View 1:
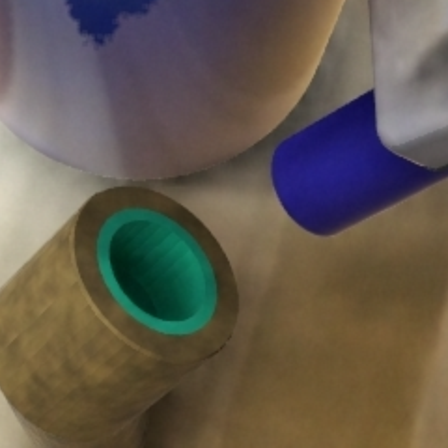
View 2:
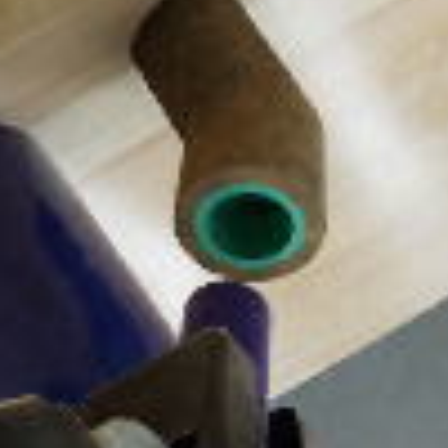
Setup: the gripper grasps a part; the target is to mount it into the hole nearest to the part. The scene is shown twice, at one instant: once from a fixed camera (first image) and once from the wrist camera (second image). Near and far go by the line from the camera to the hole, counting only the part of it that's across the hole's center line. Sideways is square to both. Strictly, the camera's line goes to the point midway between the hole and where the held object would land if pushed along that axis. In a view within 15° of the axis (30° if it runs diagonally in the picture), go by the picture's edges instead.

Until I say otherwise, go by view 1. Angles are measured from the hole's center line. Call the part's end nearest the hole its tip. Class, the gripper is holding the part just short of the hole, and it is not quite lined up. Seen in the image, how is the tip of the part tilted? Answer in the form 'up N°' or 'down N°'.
up 9.6°

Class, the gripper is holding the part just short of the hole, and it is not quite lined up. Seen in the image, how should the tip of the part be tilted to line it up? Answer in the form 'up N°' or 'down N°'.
down 9.6°

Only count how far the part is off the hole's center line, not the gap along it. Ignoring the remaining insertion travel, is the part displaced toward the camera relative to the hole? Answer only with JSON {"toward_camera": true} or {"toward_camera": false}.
{"toward_camera": false}

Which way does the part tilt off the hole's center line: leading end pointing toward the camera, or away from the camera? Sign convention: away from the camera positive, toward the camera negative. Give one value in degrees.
-1.6
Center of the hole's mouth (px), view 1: (157, 270)
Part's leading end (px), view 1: (307, 189)
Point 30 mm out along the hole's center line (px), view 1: (299, 143)
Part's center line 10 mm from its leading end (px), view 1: (371, 154)
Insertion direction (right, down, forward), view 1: [-0.48, 0.59, 0.65]
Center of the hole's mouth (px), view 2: (249, 227)
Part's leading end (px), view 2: (227, 314)
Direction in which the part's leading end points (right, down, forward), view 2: [0.11, -0.54, 0.83]
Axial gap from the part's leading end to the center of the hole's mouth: 24.2 mm
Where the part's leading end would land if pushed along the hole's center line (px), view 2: (237, 202)
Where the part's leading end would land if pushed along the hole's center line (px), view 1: (193, 287)

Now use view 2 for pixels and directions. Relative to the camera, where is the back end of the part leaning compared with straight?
Toward the camera

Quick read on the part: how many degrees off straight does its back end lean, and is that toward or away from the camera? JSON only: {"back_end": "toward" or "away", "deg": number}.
{"back_end": "toward", "deg": 9.7}
